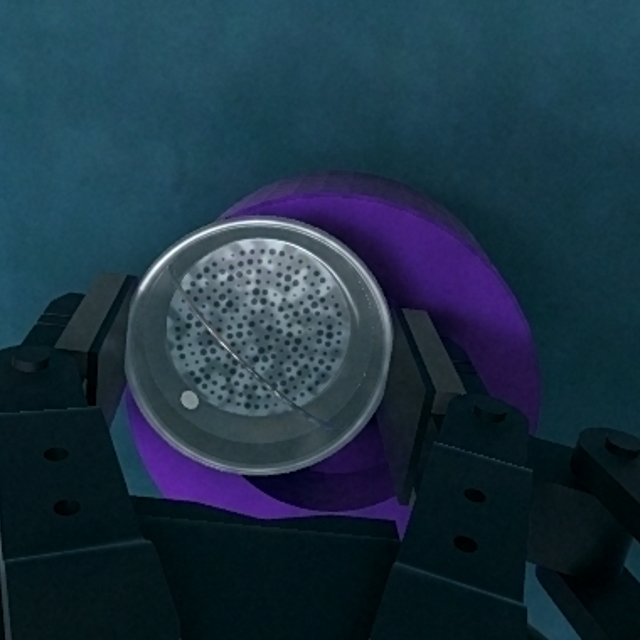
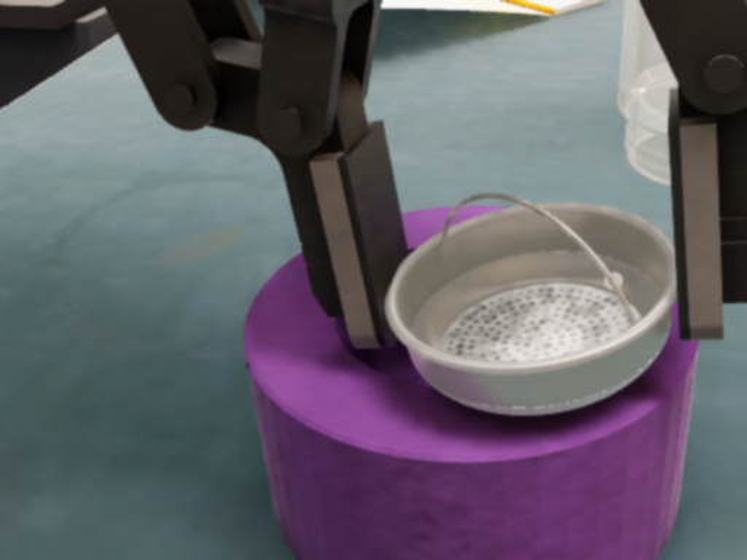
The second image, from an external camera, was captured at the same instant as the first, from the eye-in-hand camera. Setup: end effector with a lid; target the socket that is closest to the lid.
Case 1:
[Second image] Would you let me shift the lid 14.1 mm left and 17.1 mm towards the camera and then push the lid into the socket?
Not yet. That move goes the wrong way. Swing the lid's rear end 9 deg right, pivoting on its leading end. Shift the lid 14.1 mm left and 17.1 mm away from the camera. Then push it straight in.
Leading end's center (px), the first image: (259, 330)
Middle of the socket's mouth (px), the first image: (328, 401)
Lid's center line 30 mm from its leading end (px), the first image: (260, 378)
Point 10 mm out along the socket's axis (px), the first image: (325, 420)
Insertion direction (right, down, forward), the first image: [0.08, -0.28, 0.96]
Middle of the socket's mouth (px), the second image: (465, 305)
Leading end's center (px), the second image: (539, 343)
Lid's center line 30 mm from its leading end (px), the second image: (515, 201)
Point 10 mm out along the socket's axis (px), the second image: (463, 263)
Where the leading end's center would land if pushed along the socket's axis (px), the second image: (539, 356)
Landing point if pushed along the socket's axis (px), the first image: (261, 325)
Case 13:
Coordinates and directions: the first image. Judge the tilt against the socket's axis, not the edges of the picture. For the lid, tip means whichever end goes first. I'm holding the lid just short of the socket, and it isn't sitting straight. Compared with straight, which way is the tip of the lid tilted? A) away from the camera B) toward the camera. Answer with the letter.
A
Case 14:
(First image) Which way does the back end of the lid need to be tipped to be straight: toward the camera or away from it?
The back end needs to be tipped away from the camera.
